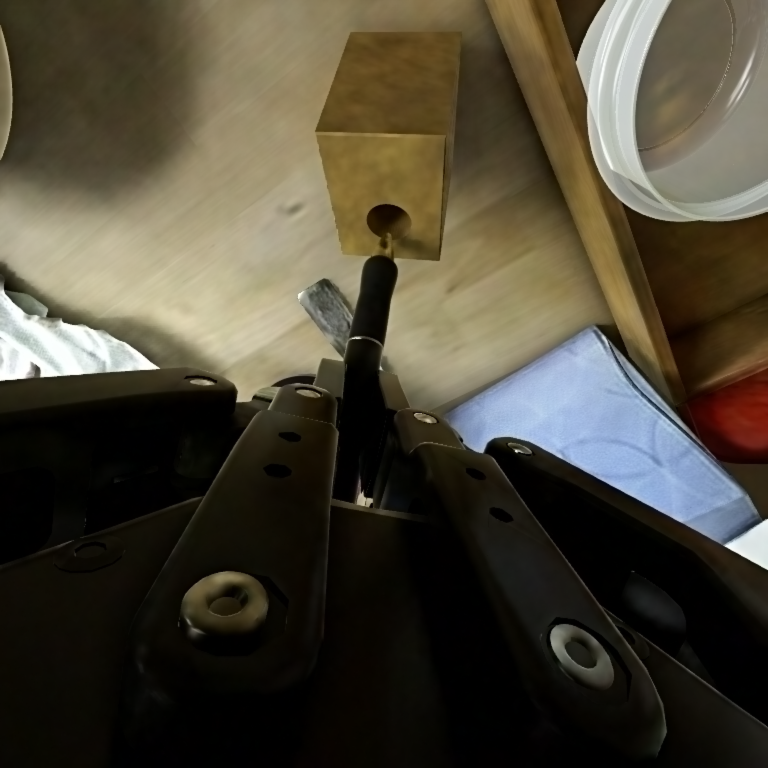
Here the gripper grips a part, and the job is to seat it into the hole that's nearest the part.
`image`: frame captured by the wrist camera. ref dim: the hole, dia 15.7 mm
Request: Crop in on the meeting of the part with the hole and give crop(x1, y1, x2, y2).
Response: crop(330, 140, 530, 340)
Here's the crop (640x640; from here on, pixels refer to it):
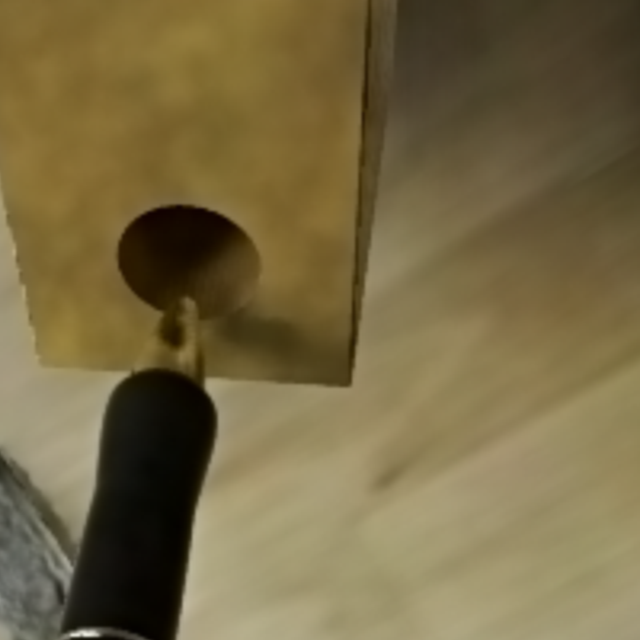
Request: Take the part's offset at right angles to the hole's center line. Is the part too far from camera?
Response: Yes
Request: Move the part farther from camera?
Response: No
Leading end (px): [184, 304]
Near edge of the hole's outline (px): [201, 207]
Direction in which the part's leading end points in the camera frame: [0.15, -0.89, 0.43]
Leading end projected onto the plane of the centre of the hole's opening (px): [185, 298]
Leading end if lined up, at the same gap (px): [187, 271]
